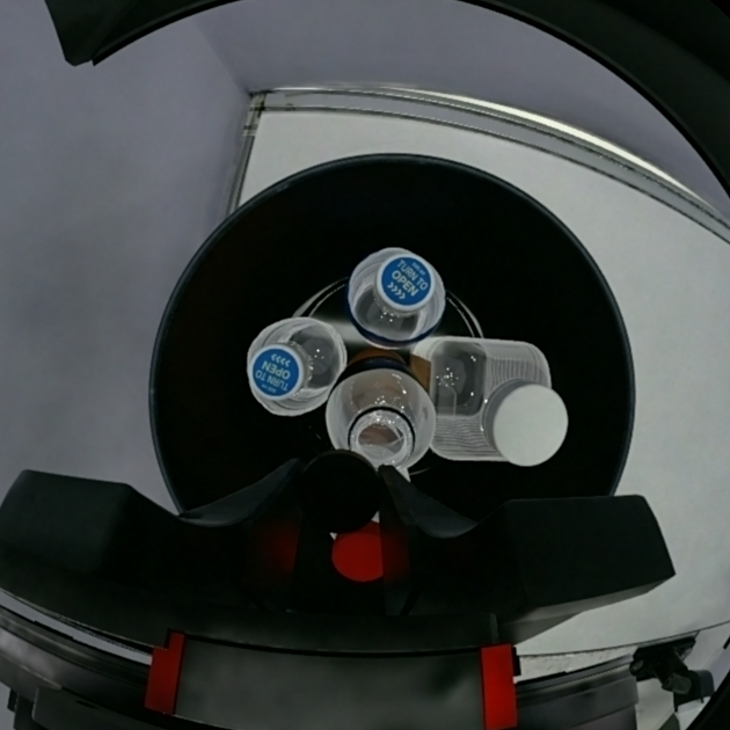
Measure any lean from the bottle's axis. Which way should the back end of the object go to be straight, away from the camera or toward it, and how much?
Away from the camera, 8.6 degrees.
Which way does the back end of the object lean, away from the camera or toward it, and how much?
Toward the camera, 8.6 degrees.
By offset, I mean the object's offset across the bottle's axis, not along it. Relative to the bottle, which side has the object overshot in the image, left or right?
Left
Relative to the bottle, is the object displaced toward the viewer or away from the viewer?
Away from the viewer
